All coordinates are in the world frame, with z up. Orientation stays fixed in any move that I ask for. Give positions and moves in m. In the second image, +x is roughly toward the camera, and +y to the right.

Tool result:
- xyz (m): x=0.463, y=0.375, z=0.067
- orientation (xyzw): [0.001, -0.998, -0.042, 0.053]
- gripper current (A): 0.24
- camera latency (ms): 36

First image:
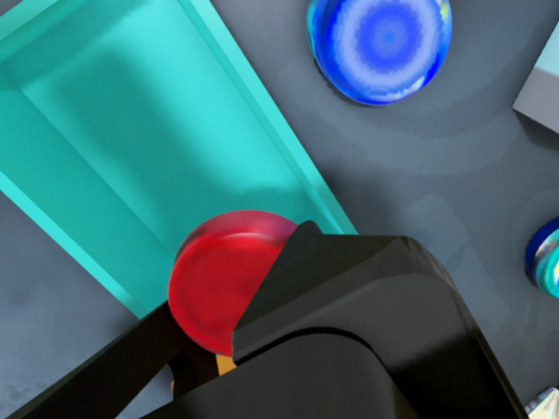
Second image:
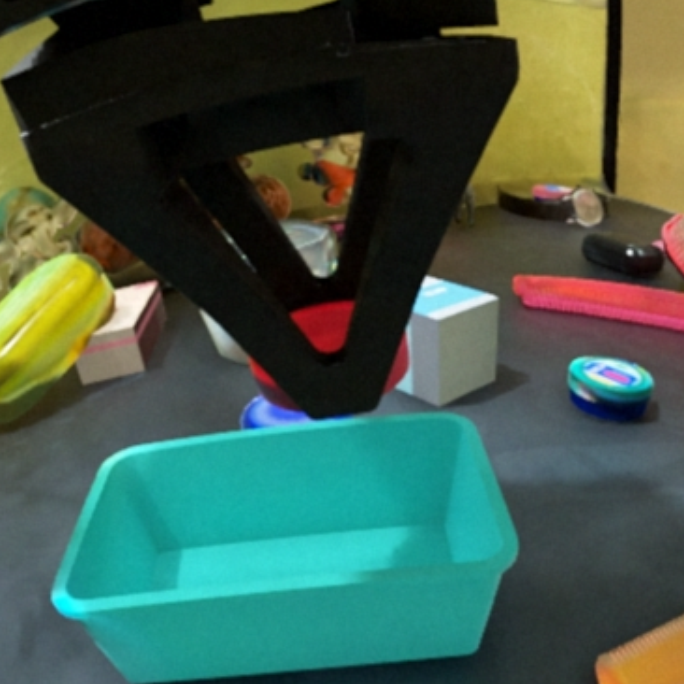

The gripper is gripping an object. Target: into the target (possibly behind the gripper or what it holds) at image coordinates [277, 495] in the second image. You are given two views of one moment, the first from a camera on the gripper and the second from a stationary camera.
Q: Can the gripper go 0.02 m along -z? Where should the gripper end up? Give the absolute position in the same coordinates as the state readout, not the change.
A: x=0.463, y=0.375, z=0.047

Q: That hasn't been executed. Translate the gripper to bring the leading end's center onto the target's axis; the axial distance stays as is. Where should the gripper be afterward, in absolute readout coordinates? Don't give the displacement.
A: x=0.471, y=0.358, z=0.067
